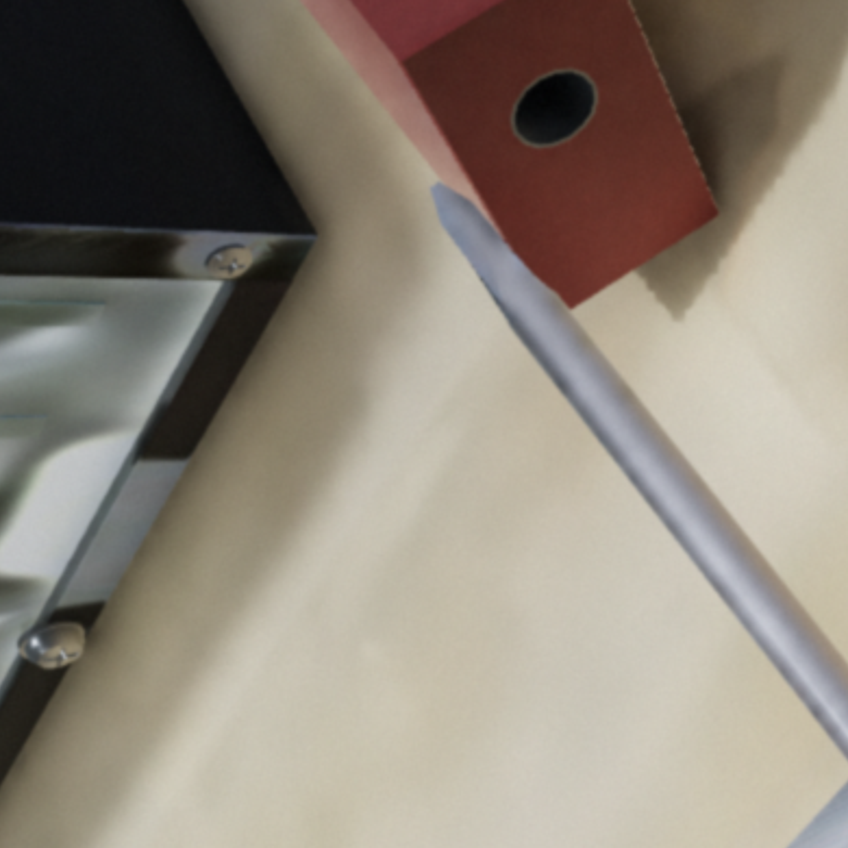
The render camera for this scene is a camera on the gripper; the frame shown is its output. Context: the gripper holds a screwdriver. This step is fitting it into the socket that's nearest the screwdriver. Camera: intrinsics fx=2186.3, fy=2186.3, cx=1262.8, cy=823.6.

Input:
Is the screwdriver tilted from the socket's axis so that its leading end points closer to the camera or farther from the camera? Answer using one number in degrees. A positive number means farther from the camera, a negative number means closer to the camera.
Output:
-1

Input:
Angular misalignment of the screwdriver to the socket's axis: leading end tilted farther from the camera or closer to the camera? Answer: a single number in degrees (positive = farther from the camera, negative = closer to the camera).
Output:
-1

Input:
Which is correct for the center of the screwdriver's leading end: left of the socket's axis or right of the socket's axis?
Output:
Left

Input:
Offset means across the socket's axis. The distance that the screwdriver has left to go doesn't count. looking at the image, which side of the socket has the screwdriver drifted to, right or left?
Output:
left

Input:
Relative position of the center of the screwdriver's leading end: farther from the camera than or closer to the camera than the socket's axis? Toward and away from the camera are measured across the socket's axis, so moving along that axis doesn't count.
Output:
Closer

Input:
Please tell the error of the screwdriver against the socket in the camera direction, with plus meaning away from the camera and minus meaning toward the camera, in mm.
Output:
-12.3 mm

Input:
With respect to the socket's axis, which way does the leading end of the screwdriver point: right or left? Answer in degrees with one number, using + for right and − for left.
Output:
0
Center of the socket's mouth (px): (555, 108)
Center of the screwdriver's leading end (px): (435, 186)
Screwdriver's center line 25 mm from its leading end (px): (601, 396)
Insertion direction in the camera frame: [-0.62, -0.74, 0.27]
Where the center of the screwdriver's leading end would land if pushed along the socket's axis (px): (376, 110)
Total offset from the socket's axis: 17.3 mm
